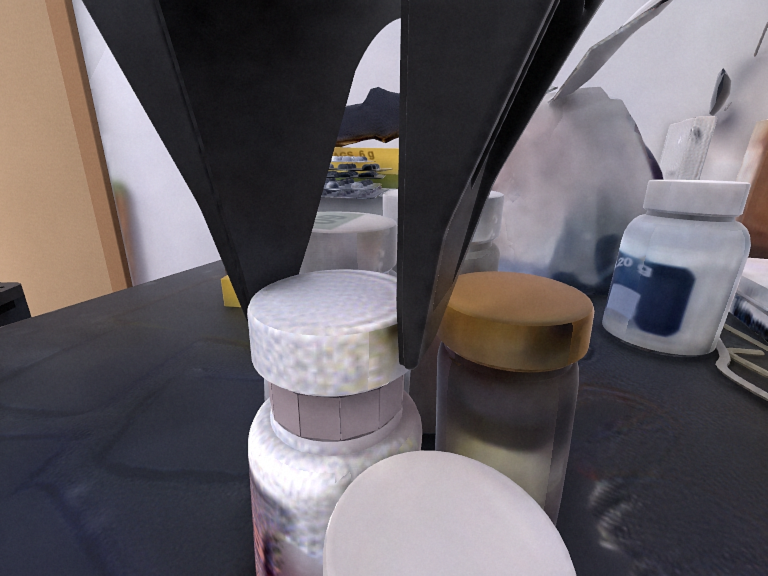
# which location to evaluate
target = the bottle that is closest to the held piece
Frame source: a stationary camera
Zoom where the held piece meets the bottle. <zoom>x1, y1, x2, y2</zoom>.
<zoom>200, 230, 480, 510</zoom>
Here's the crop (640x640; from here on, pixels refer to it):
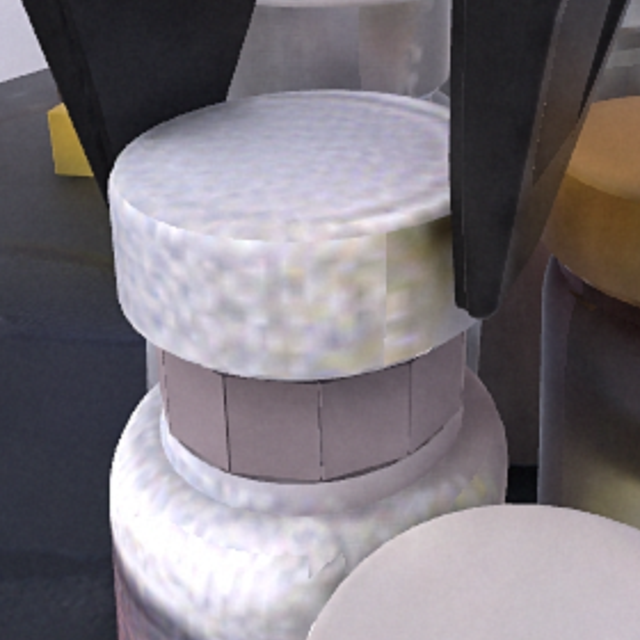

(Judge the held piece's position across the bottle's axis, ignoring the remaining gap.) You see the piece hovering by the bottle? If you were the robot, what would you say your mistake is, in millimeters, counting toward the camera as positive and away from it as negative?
+2 mm

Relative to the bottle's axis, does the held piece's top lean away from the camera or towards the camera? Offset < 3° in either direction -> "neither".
neither
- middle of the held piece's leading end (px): (315, 275)
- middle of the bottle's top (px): (313, 290)
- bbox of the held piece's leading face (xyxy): [120, 199, 499, 392]
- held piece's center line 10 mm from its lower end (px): (311, 181)
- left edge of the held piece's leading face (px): (120, 286)
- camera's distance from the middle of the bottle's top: 8.9 cm
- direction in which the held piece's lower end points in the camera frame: [-0.01, 0.94, 0.34]
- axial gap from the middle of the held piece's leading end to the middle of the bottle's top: 3 mm
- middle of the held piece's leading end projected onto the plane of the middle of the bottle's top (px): (315, 300)
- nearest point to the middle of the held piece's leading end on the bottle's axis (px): (312, 266)
